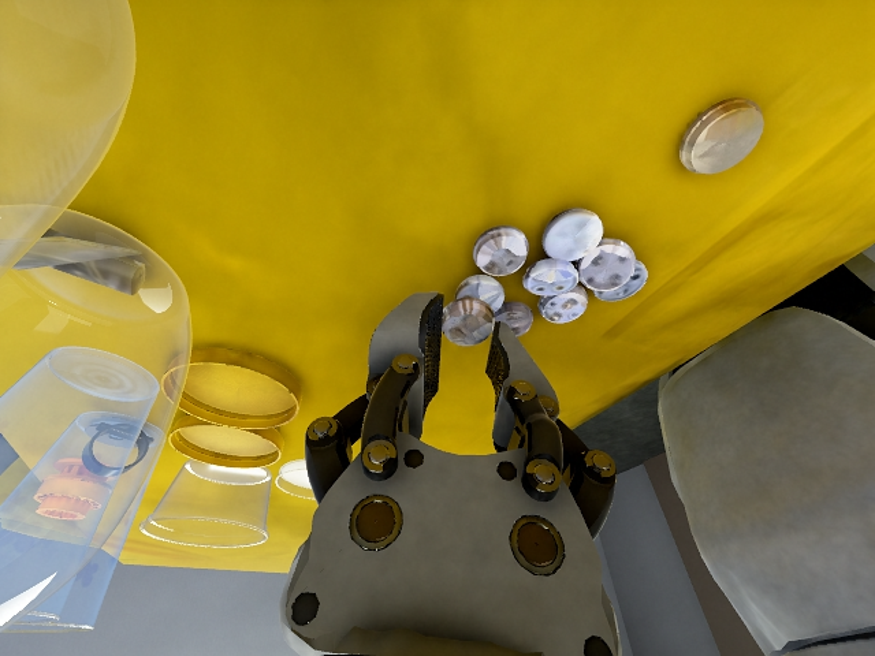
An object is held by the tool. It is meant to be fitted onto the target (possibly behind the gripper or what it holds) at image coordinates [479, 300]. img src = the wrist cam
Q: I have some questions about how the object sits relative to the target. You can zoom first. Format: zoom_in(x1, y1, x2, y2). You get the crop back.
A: zoom_in(390, 220, 530, 360)
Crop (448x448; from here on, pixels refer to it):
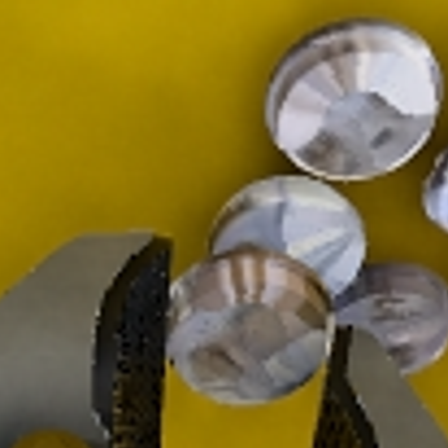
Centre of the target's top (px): (286, 257)
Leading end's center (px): (246, 318)
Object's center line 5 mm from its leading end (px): (248, 339)
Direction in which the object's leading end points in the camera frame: [-0.01, -0.63, 0.78]
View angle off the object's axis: 38 deg
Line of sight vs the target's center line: 44 deg
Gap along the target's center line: 18.0 mm
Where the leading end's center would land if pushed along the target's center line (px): (237, 236)
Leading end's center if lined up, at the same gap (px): (298, 339)

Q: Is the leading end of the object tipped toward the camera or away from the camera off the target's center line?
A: Away

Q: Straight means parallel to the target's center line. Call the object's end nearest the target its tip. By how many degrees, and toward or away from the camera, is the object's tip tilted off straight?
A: 9 degrees, away from the camera.

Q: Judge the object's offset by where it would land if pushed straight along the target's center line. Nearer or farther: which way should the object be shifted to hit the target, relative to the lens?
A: Farther
